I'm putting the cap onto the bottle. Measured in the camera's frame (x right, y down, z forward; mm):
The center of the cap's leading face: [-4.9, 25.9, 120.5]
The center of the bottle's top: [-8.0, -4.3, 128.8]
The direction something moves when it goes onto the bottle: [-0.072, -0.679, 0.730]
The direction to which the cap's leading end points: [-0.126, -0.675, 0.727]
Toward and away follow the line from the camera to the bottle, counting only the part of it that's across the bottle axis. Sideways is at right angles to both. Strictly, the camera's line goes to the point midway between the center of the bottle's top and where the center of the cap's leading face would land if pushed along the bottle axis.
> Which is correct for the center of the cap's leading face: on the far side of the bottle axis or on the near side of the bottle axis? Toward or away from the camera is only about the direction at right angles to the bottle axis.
far side
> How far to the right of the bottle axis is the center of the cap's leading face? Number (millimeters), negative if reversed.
+1.2
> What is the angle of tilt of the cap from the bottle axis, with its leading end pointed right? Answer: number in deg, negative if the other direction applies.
-3
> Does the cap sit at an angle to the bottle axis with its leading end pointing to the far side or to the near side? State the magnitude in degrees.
0 degrees
